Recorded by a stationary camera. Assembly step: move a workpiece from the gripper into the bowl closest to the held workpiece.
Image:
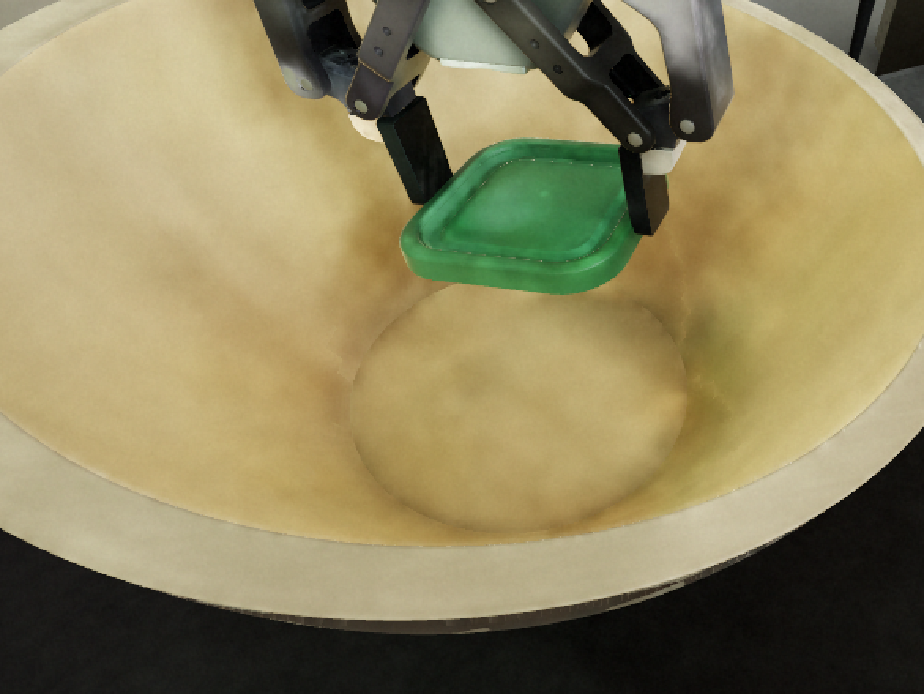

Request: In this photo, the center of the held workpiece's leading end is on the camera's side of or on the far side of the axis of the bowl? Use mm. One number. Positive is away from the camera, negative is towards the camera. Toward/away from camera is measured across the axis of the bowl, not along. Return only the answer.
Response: +13.3
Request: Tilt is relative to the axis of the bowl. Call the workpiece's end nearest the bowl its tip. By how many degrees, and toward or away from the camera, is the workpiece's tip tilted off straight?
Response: 4 degrees, toward the camera.
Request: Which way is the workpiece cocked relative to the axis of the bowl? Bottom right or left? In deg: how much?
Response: right, 13°
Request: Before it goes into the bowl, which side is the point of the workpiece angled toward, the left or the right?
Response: It's angled toward the right.
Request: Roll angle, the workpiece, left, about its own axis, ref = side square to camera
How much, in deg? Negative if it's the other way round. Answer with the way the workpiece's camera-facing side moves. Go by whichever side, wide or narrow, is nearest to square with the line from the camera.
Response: +35
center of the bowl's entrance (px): [534, 261]
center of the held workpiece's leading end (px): [544, 216]
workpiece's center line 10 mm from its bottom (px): [537, 195]
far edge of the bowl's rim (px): [531, 99]
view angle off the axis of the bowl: 49°
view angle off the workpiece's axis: 56°
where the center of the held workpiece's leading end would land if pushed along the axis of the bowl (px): [544, 238]
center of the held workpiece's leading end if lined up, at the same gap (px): [534, 238]
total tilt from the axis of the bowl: 13°
